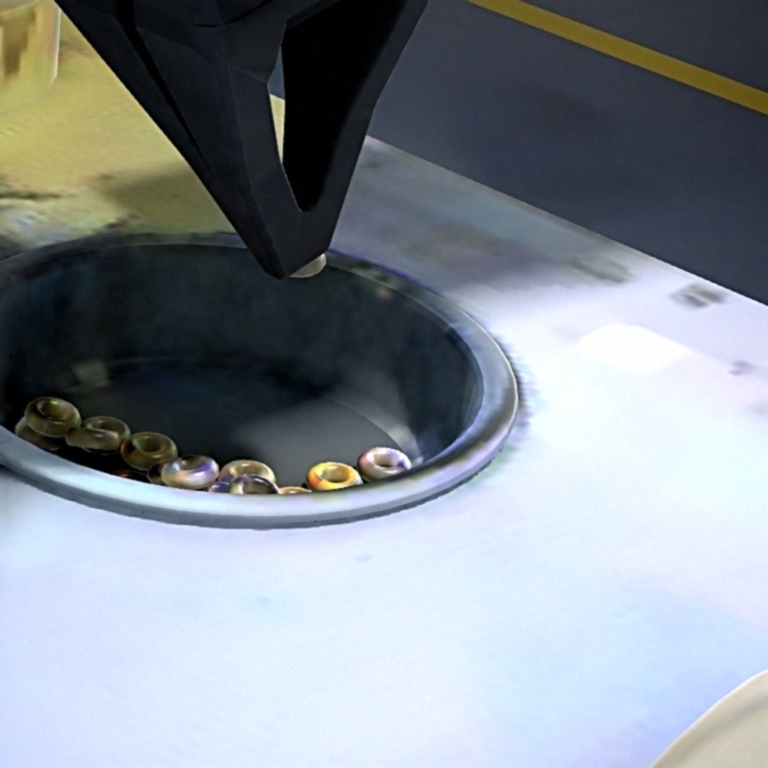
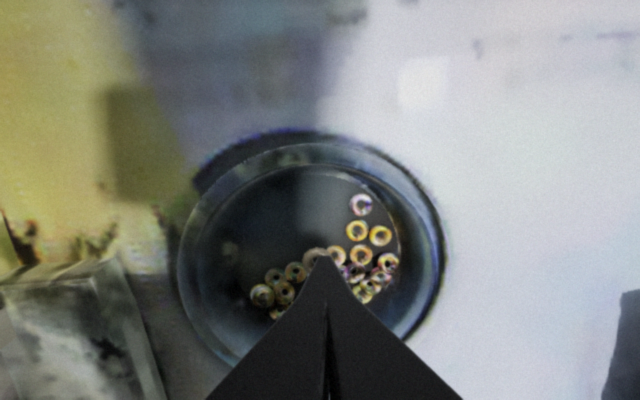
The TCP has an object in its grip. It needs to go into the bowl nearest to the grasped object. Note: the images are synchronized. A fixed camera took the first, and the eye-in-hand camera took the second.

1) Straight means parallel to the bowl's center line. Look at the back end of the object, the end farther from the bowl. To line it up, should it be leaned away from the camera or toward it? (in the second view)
Toward it
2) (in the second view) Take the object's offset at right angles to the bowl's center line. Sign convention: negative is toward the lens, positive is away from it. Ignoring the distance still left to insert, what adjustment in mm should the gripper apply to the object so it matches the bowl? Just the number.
18.4
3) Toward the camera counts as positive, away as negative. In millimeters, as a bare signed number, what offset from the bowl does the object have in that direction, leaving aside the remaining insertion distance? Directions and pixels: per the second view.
18.4
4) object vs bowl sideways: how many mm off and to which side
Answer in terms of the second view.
1.0 mm, right
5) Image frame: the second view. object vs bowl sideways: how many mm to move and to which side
1.0 mm, left
